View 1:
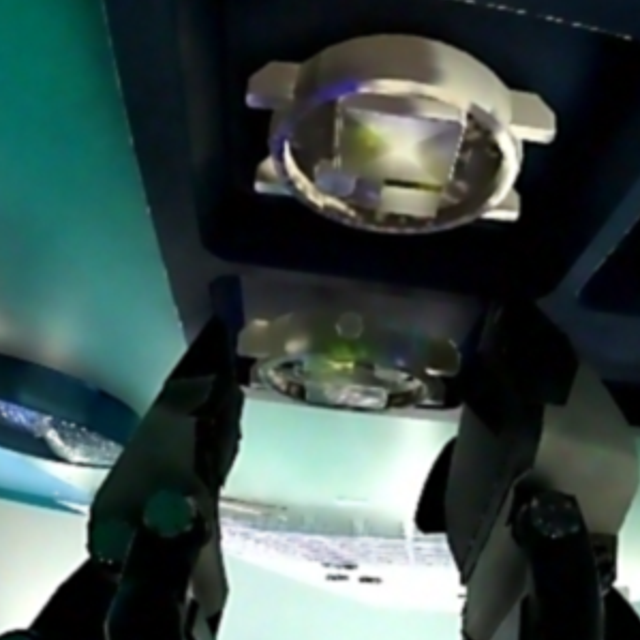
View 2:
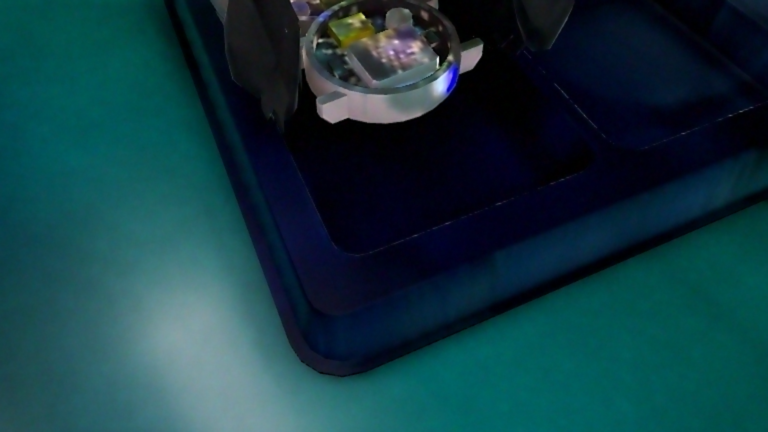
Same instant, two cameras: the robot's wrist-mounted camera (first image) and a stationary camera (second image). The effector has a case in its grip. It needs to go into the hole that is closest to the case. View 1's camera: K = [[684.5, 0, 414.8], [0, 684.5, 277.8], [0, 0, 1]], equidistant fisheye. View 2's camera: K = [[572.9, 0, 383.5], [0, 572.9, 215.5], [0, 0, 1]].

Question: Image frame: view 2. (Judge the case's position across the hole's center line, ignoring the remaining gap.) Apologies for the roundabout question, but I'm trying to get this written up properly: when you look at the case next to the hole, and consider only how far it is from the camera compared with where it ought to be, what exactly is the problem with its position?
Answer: It's too far from the camera
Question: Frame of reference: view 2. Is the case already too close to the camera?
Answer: No
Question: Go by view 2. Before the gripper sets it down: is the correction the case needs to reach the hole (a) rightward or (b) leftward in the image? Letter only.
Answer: a
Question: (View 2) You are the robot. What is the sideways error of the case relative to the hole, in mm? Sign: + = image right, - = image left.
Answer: -7.7 mm
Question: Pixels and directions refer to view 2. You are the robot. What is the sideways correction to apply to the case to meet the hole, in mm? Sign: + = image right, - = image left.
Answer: +7.7 mm
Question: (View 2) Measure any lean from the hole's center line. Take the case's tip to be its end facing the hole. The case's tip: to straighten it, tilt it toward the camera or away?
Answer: Toward, by 1.7°.
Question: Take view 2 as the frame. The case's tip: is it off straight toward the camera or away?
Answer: Away, by 1.7°.
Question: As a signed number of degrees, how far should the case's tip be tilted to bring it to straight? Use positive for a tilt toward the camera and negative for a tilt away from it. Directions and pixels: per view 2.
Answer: +1.7°
